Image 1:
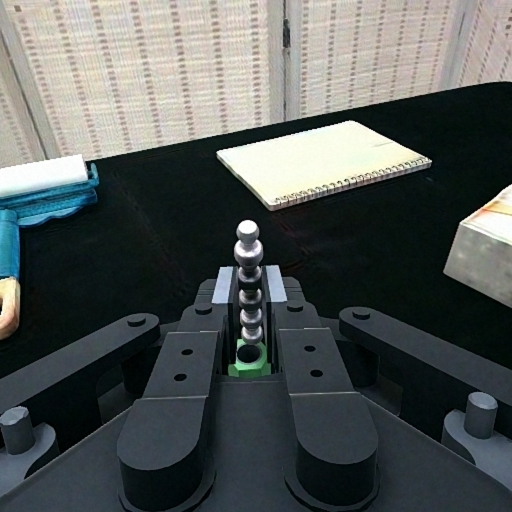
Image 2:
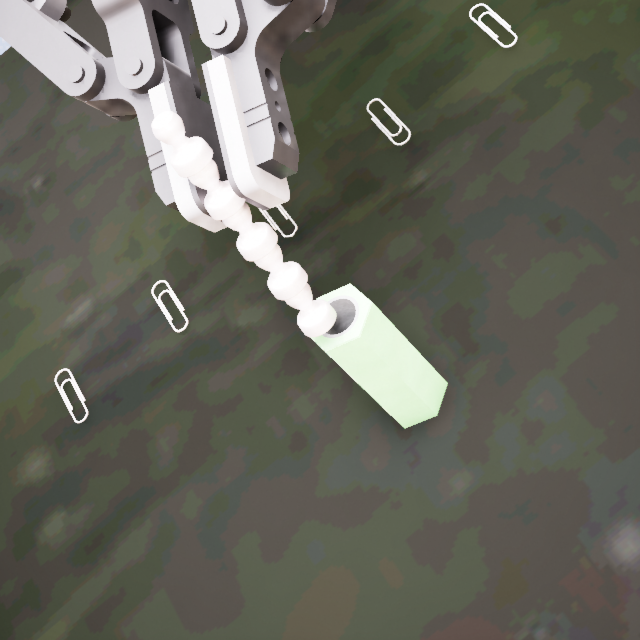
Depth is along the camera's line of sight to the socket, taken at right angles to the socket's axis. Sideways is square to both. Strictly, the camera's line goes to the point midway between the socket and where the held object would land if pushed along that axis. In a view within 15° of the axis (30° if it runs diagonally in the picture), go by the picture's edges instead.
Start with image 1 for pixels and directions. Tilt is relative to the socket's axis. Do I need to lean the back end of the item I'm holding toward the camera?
No.
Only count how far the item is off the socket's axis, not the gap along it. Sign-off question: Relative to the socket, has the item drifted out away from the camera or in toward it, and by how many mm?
Out away from the camera, 5.4 mm
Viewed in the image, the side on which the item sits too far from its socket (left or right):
Right
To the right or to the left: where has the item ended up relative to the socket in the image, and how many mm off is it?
To the right, 2.5 mm
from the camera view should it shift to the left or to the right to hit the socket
to the left
